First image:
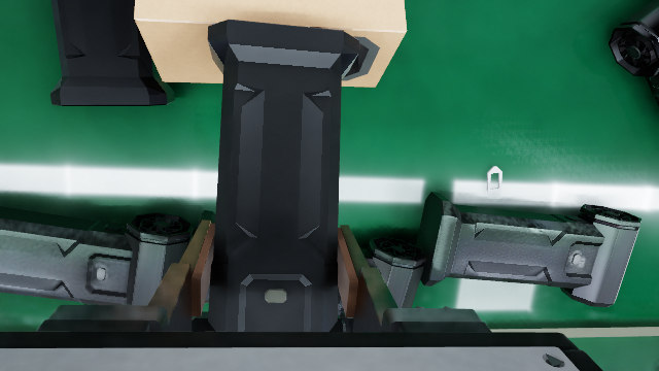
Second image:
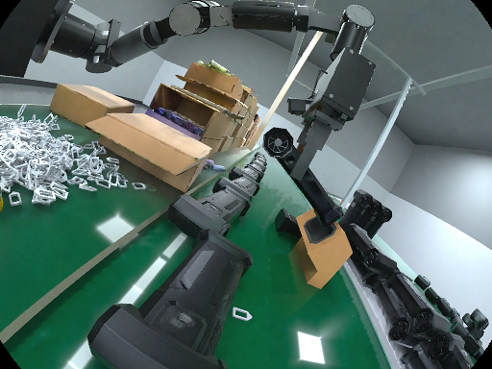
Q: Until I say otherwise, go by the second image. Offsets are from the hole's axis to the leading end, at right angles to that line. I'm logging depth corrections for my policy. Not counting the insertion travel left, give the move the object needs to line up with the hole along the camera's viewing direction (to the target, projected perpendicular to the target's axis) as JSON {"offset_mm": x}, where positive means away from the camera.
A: {"offset_mm": -11}
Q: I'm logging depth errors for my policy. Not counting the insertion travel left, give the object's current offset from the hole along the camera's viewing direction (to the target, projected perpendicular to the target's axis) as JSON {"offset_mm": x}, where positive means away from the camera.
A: {"offset_mm": 11}
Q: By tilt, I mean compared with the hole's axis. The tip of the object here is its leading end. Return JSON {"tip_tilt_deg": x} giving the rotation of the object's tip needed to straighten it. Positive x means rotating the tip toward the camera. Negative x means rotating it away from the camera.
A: {"tip_tilt_deg": -3}
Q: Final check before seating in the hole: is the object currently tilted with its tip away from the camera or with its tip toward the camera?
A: It is tilted with its tip 3° toward the camera.
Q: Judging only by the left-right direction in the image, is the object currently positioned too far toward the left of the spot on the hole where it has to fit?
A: No
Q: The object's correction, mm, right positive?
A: -23 mm
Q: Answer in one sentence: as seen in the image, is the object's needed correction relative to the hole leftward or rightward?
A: Its needed correction is leftward.
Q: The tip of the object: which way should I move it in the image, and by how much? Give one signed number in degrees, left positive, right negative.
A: 8°
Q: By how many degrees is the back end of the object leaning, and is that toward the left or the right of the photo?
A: 8°, toward the left.
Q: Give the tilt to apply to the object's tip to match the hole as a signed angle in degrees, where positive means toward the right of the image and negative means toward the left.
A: -8°
